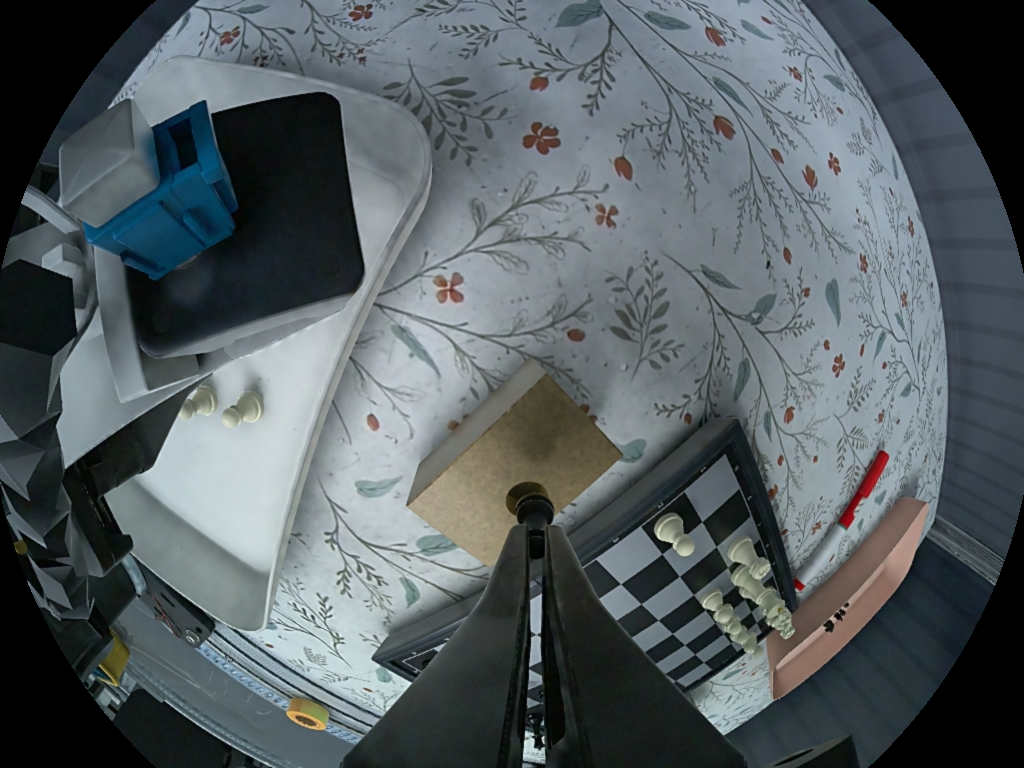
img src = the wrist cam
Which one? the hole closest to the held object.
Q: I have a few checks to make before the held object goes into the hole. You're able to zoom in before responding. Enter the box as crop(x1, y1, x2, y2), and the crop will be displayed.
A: crop(460, 400, 630, 570)
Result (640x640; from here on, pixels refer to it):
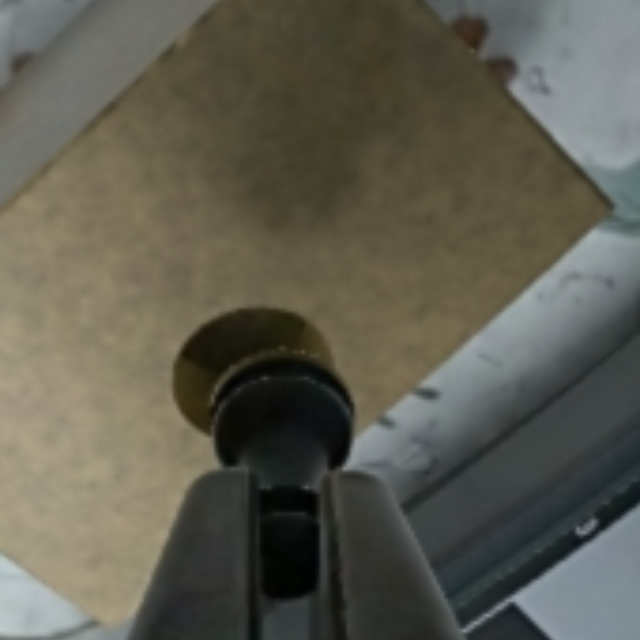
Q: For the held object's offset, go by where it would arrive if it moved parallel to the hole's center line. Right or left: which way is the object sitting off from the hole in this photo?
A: right
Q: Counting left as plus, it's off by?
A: -1.8 mm
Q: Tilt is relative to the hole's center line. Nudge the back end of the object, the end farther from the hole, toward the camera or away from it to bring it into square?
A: Away from it
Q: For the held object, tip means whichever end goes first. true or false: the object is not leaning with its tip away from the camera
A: false
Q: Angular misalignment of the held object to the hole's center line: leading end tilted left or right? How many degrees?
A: right, 7 degrees
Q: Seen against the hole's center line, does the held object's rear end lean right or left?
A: left
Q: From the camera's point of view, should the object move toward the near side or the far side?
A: Toward the far side.
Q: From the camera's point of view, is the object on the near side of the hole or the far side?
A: The near side.
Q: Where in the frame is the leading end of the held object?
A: (282, 408)
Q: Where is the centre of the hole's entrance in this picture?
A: (253, 377)
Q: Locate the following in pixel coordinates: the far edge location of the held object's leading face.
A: (296, 464)
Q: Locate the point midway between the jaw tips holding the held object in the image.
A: (285, 520)
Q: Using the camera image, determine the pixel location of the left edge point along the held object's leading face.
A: (212, 421)
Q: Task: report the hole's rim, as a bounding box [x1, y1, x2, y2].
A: [171, 307, 334, 444]
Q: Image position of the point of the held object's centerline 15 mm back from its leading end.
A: (284, 511)
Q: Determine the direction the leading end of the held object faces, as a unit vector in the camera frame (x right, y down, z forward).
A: [0.04, -0.22, 0.98]
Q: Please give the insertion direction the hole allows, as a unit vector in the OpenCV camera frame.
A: [-0.10, -0.23, 0.97]
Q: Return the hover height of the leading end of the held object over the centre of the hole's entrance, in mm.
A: 17.9 mm
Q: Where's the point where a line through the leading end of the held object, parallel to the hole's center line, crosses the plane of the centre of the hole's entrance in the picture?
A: (253, 308)
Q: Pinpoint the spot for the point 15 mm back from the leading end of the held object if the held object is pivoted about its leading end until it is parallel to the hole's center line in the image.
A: (312, 512)
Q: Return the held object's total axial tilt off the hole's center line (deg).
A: 8 degrees
